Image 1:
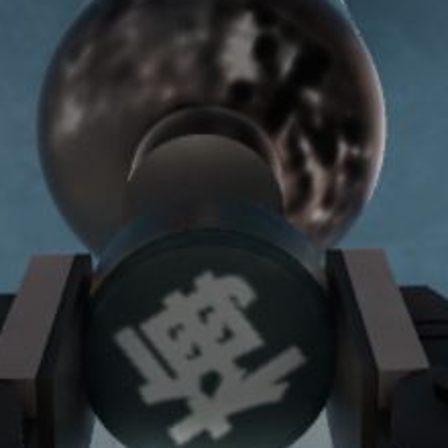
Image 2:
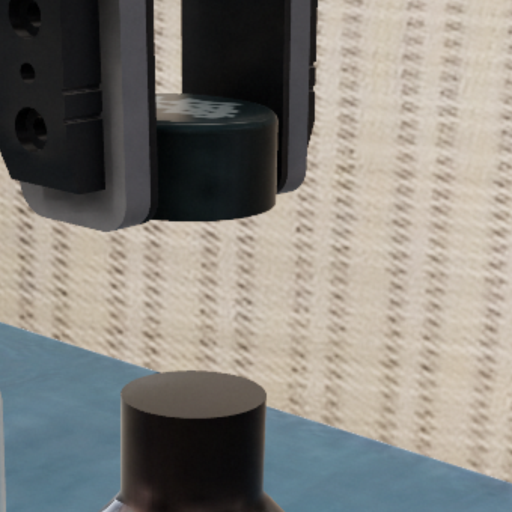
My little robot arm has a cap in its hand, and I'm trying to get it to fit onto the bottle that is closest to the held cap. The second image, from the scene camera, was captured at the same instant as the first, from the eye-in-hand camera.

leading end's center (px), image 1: [209, 307]
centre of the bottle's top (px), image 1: [203, 212]
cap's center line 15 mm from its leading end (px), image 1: [209, 359]
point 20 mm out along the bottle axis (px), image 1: [199, 259]
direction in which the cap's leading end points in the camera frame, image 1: [-0.05, -0.23, 0.97]
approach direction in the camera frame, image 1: [-0.04, -0.23, 0.97]
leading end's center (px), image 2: [182, 200]
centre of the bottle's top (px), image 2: [194, 393]
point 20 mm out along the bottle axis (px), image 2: [195, 279]
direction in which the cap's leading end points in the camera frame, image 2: [-0.08, 0.94, 0.34]
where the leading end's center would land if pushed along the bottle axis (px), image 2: [180, 393]
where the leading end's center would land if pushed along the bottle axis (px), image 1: [214, 222]
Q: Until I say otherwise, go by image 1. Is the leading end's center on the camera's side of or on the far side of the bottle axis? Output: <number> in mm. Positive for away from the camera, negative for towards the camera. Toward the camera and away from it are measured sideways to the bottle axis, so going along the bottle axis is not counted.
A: +1.4
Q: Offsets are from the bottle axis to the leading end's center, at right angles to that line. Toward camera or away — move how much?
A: 1.4 mm toward the camera.
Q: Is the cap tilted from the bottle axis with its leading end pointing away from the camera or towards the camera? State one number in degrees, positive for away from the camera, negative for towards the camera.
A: 0
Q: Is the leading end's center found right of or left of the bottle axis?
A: right
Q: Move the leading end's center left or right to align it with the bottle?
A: left
